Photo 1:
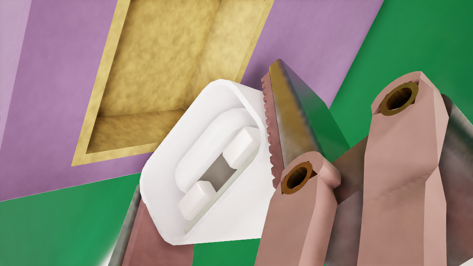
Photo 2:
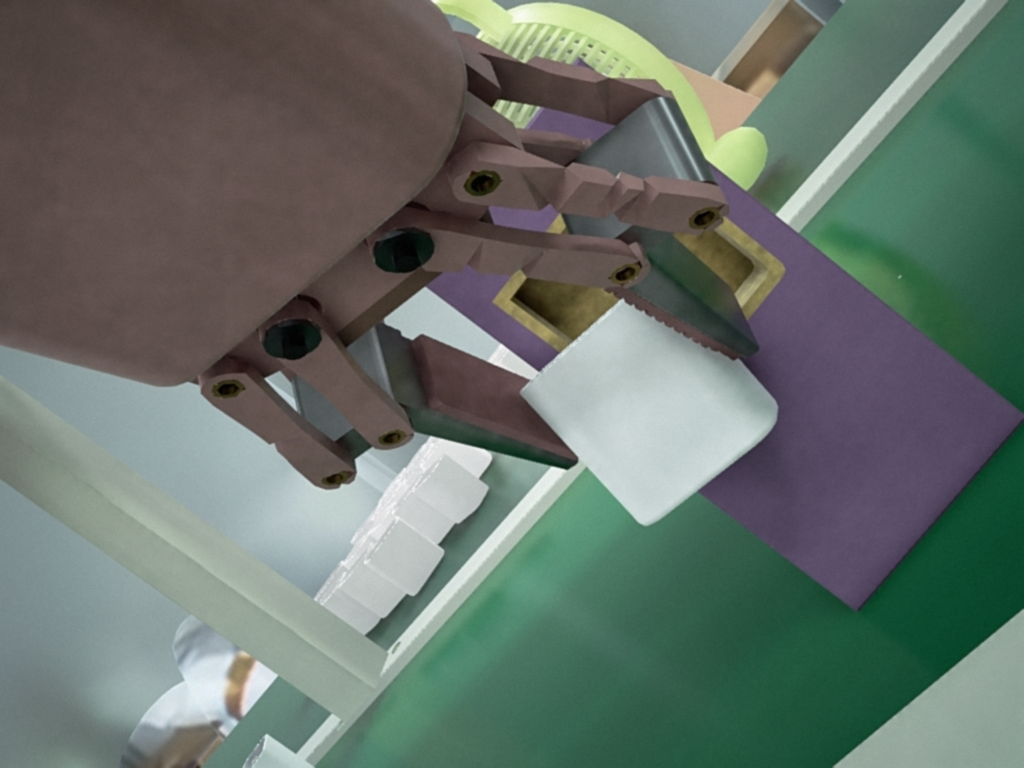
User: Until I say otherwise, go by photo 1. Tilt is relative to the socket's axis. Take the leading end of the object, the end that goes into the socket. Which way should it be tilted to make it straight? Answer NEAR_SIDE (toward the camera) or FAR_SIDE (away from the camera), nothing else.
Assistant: NEAR_SIDE
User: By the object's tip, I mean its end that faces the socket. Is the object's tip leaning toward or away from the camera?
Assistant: It's leaning away from the camera.
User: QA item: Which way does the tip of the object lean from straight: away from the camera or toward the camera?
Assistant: The tip leans 4° away from the camera.
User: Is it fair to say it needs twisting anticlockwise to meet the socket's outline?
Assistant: Yes
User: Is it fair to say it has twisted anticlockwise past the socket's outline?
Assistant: No
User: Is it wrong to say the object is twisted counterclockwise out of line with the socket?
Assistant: Yes
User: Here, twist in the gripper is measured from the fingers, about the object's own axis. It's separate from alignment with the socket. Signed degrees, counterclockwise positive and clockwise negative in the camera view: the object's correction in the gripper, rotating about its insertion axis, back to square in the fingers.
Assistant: -6°
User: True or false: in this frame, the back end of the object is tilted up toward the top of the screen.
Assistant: False
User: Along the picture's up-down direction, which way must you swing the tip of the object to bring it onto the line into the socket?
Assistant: Downward
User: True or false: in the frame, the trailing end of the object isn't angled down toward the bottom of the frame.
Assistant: False
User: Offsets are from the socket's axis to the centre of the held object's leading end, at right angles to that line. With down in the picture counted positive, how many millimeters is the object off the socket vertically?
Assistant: 8.0 mm
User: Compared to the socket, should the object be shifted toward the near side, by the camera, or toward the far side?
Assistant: Toward the near side, 23.7 mm.
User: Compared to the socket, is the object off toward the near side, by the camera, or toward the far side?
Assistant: Toward the far side, 23.7 mm.
